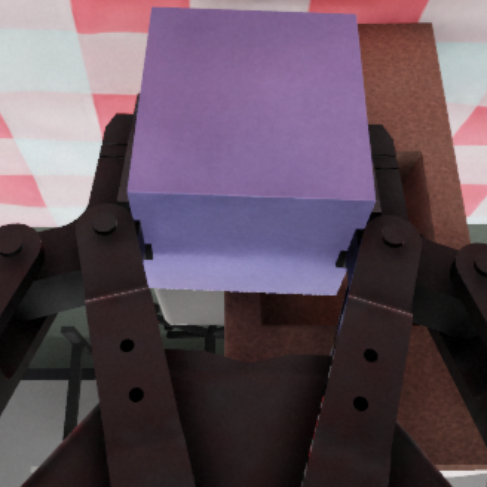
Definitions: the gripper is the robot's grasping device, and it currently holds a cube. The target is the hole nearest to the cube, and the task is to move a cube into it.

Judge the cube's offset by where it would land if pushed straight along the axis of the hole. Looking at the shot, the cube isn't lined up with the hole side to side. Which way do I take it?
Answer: Right

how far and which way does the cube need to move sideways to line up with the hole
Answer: 31.4 mm right

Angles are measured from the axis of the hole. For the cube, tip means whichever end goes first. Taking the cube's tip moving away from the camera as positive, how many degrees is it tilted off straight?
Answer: -6°

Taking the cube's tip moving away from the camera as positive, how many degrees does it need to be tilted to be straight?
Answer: 6°

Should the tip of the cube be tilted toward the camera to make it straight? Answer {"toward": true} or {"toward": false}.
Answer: {"toward": false}

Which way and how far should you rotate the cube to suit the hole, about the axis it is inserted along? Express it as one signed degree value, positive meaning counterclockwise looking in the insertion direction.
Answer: +2°

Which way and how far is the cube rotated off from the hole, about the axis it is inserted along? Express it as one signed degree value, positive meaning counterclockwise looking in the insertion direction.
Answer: -2°

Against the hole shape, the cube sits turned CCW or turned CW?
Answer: CW
